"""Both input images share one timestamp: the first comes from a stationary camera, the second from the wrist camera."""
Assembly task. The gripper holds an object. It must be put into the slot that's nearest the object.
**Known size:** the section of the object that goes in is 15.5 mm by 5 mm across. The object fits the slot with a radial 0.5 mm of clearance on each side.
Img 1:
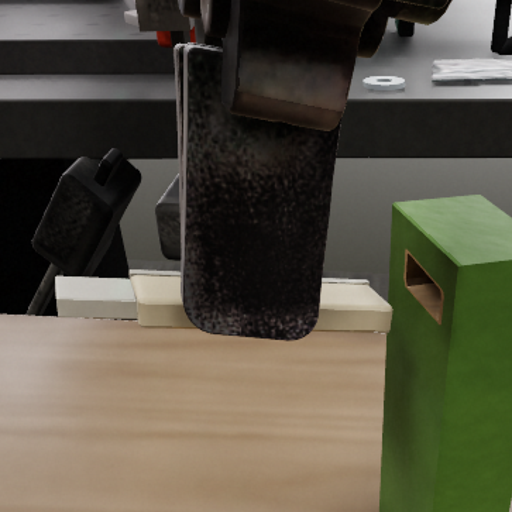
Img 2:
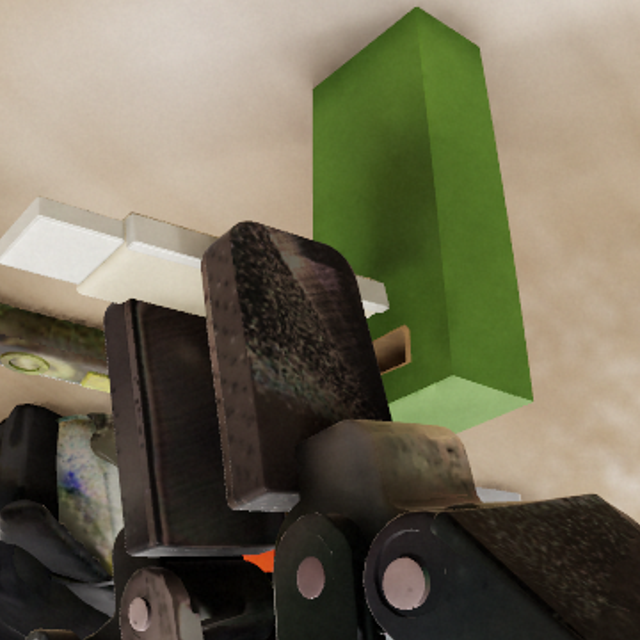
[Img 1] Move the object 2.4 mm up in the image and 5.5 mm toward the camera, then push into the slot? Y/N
No. Tilt the object's tail end 8° down in the image and 3° away from the camera, pivoting on its leading end. Twist it 6° clockwise, as seen from its tail end. Then make that move, and push it straight in.
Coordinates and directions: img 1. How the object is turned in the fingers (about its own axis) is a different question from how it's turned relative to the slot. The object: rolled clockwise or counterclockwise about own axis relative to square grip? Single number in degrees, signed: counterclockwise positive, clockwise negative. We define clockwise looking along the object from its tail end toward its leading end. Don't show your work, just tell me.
1
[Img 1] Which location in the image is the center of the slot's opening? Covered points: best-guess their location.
(422, 286)
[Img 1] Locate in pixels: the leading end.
(379, 305)
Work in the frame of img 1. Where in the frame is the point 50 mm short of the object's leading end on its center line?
(93, 296)
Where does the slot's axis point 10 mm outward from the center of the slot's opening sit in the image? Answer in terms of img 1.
(370, 292)
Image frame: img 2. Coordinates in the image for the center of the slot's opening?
(368, 362)
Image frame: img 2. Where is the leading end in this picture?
(352, 316)
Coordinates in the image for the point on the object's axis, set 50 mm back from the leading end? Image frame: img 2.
(56, 242)
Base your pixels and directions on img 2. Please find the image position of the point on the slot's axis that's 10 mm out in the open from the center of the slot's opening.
(319, 345)
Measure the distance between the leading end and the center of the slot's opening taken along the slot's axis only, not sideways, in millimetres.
6.8 mm
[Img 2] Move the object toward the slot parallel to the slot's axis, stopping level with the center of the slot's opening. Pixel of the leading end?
(384, 328)
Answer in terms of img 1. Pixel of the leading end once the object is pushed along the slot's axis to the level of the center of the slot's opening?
(413, 301)
